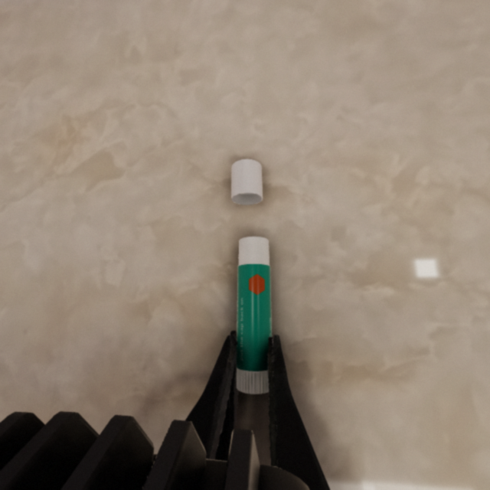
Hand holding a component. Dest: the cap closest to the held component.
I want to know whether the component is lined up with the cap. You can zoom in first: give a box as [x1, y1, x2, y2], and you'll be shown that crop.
[150, 170, 360, 380]
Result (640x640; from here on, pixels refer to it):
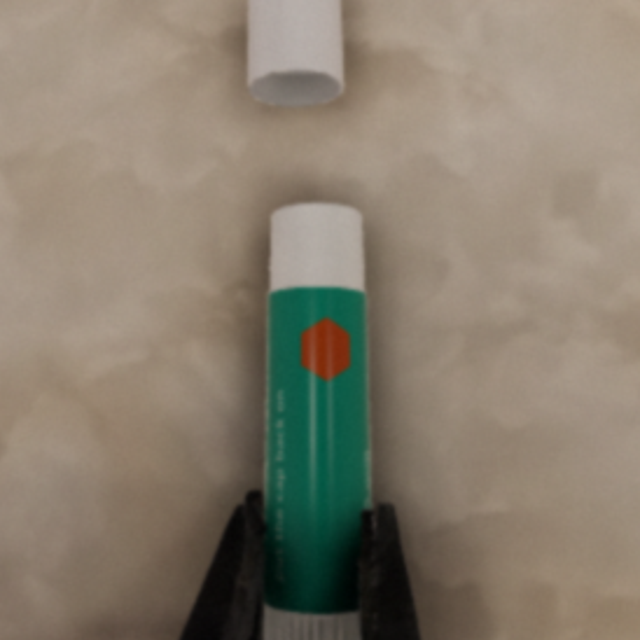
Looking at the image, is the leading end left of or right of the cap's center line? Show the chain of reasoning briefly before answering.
Leading end at (316, 215), cap at (295, 89)
Gap along the axis ≈ 25.8 mm
Pushed straight in, it lands at (314, 92)
Its miss has a component of 18.3 px right
Scale that way ≈ 4.92 px/mm
Offset = 18.3 / 4.92 = 3.7 mm
Final answer: Right
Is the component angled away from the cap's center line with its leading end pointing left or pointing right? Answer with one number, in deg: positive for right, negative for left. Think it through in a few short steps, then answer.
Leading end at (316, 215)
50 mm back along its center line: (317, 483)
If it were straight, that would be at (321, 481)
The difference has a component of 4.2 px left
At about 5.52 px/mm, that's 4.2 / 5.52 = 0.8 mm
Its tail end leans asin(0.8 / 50) = 1° that way, so its leading end points right
Final answer: 1
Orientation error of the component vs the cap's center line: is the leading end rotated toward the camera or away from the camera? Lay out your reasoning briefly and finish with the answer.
If it were straight, the component would be seen about 78° from end-on
It's seen about 73° from end-on
Its tail end leans 78 - 73 = 5° toward the camera, so its leading end points away from the camera
Final answer: Away
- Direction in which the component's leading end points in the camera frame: [0.01, -0.96, 0.27]
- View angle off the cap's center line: 68°
